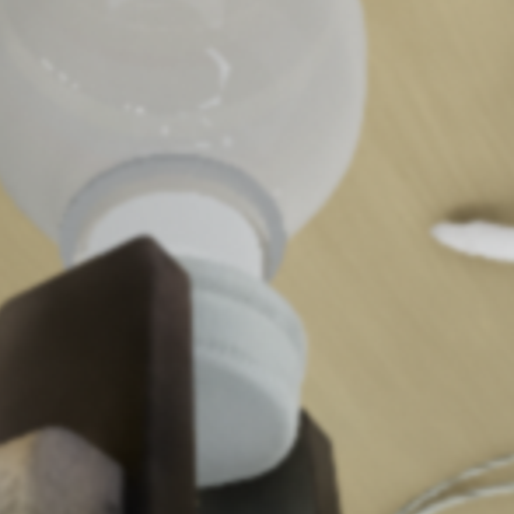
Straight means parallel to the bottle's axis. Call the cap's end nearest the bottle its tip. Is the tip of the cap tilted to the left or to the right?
The tip is tilted to the right.
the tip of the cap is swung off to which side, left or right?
right
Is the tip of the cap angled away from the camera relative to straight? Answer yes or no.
no
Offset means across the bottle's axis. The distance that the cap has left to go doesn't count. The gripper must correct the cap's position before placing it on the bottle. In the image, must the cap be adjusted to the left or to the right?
To the left
